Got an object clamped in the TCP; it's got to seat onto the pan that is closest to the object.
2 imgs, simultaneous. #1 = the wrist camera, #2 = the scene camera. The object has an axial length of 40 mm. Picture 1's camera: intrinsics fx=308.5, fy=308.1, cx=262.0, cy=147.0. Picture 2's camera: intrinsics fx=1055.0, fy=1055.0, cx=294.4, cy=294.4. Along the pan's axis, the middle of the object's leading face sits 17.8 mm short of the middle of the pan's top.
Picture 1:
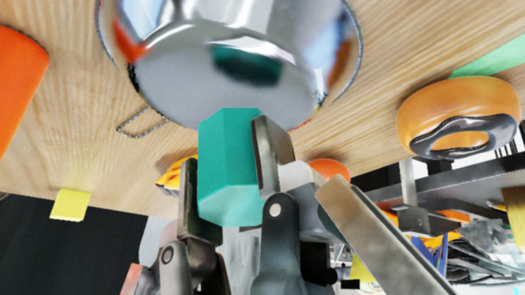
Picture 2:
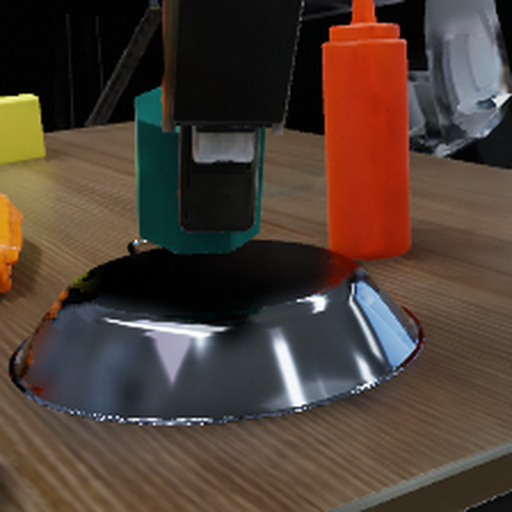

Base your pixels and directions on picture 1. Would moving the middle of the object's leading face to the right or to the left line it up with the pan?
left
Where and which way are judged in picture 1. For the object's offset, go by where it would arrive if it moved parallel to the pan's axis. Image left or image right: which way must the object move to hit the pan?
Image left
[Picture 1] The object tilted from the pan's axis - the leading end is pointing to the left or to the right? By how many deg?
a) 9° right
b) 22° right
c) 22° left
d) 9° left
d
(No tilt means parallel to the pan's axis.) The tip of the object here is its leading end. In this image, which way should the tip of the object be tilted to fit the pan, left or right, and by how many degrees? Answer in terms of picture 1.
Right, 9 degrees
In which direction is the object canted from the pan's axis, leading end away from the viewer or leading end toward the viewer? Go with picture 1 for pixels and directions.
away
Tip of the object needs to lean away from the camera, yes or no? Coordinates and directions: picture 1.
No
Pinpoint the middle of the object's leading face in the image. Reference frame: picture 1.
[237, 134]
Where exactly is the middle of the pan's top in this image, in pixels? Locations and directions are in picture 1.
[227, 100]
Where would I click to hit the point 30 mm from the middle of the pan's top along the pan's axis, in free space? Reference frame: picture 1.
[219, 155]
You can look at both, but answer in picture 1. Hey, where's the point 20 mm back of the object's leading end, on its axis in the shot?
[240, 168]
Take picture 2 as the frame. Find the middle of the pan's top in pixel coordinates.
[216, 272]
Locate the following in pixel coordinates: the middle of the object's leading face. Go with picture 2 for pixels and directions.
[197, 224]
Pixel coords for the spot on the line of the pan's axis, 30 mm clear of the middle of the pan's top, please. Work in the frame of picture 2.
[209, 181]
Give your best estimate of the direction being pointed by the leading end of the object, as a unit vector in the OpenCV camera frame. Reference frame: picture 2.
[-0.07, 0.84, 0.54]
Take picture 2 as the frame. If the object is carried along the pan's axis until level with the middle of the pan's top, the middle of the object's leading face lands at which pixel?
[201, 278]
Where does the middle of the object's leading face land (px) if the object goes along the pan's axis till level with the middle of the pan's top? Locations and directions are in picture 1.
[241, 103]
